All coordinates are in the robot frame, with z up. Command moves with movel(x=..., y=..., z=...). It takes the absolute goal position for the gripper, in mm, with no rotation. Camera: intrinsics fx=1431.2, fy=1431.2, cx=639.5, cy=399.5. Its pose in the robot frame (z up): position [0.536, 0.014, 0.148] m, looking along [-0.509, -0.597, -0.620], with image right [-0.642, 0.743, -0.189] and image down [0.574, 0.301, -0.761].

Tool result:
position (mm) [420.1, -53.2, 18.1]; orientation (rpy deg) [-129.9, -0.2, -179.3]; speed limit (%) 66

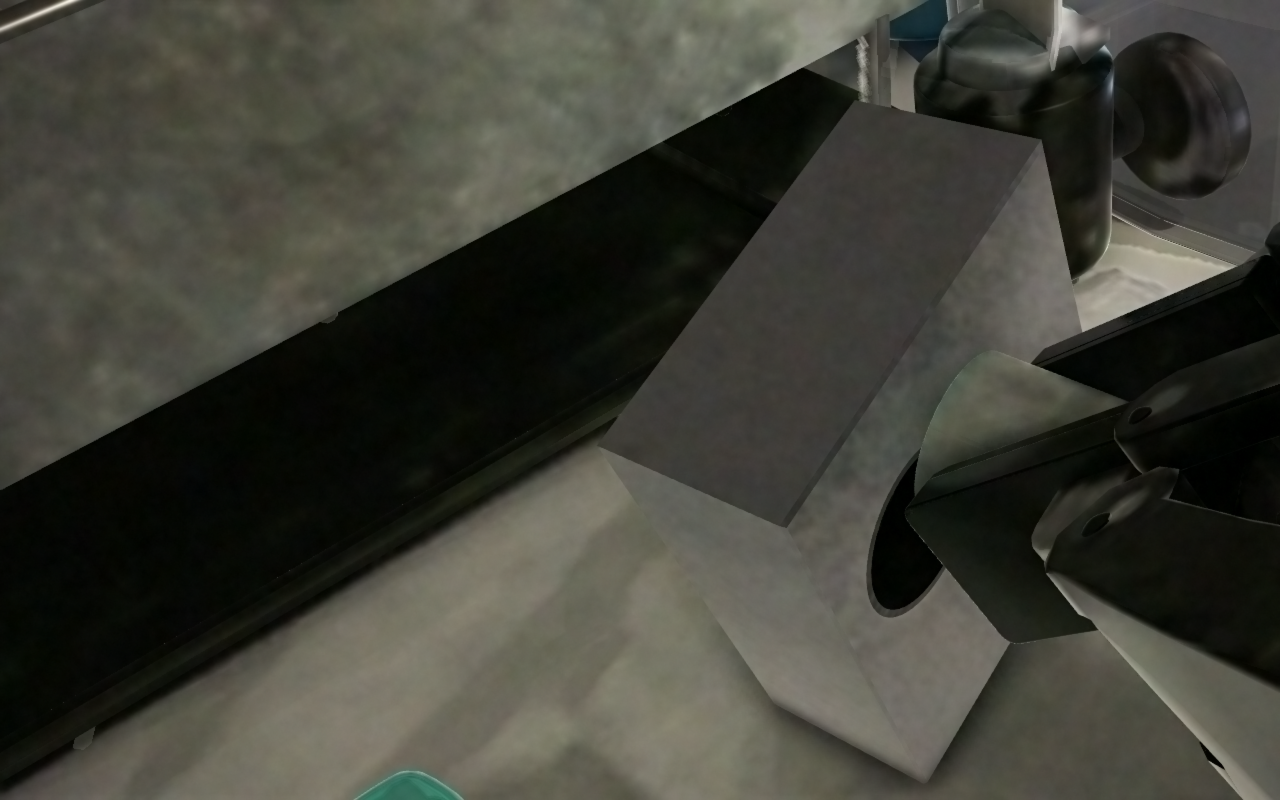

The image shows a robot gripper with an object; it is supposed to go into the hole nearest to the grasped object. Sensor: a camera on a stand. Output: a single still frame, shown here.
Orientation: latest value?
[-129.9, -0.2, -179.3]
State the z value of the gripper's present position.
18.1
